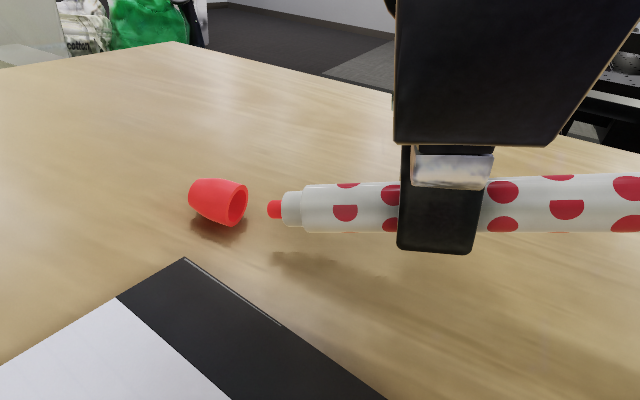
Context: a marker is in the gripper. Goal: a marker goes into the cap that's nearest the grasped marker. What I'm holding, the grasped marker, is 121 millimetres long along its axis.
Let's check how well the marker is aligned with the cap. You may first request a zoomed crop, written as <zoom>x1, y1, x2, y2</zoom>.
<zoom>180, 60, 420, 300</zoom>
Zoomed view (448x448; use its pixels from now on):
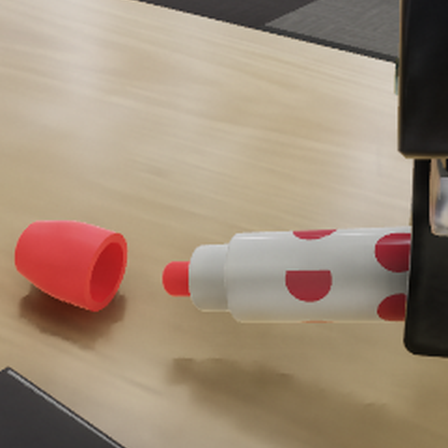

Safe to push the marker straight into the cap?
Not yet. Swing the marker's tail end 17 degrees toward the bottom of the picture and 6 degrees further from the camera, pivoting on its leading end. Move the marker 2.4 mm toward the bottom of the picture and 7.0 mm further from the camera. Then guide it straight in.

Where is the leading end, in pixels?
(166, 278)

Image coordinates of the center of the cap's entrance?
(107, 272)

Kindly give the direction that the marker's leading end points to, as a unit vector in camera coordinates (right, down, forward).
[-0.96, 0.03, 0.28]

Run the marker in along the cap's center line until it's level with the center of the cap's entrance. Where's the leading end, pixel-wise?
(96, 256)

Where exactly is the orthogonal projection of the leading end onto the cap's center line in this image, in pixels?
(173, 293)

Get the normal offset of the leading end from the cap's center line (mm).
7.4 mm
